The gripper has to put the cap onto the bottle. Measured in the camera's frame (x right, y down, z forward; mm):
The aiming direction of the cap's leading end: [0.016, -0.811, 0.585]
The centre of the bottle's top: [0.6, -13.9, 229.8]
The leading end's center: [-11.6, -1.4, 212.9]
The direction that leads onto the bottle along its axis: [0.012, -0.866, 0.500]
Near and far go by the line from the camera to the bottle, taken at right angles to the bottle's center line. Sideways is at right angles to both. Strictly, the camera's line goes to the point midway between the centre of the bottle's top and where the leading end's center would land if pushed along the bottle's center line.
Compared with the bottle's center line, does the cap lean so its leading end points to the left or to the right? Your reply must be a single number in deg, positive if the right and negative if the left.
0
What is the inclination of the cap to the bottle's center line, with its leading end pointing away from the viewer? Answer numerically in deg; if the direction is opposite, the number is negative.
6
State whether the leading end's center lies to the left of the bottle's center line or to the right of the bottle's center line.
left
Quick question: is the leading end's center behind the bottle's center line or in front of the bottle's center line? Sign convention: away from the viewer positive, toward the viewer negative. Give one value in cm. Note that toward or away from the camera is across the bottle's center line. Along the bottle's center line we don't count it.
-0.80
